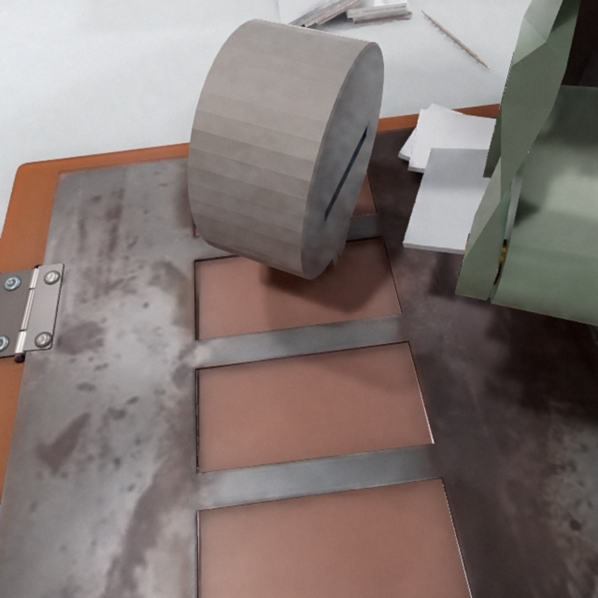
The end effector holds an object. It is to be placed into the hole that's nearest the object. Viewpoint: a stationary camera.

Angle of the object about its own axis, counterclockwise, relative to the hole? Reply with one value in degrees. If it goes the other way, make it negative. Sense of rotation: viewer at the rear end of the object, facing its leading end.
6
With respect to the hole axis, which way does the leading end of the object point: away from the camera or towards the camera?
away
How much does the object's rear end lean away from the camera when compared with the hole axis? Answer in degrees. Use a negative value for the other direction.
-10
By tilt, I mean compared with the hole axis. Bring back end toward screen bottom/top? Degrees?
Toward screen bottom, 11°
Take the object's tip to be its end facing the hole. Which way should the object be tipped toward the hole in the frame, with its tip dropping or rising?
rising
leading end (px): (418, 195)
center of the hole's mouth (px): (346, 171)
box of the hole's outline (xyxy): [324, 124, 367, 222]
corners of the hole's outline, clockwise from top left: (367, 124), (366, 136), (324, 222), (324, 213)
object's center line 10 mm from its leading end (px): (452, 197)
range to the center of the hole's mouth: 14.2 cm
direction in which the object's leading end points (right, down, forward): [-0.89, -0.17, 0.43]
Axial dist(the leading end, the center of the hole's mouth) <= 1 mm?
no
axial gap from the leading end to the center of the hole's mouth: 0.0226 m
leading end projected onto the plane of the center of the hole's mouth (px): (346, 175)
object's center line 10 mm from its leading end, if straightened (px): (451, 204)
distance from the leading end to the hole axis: 0.0017 m
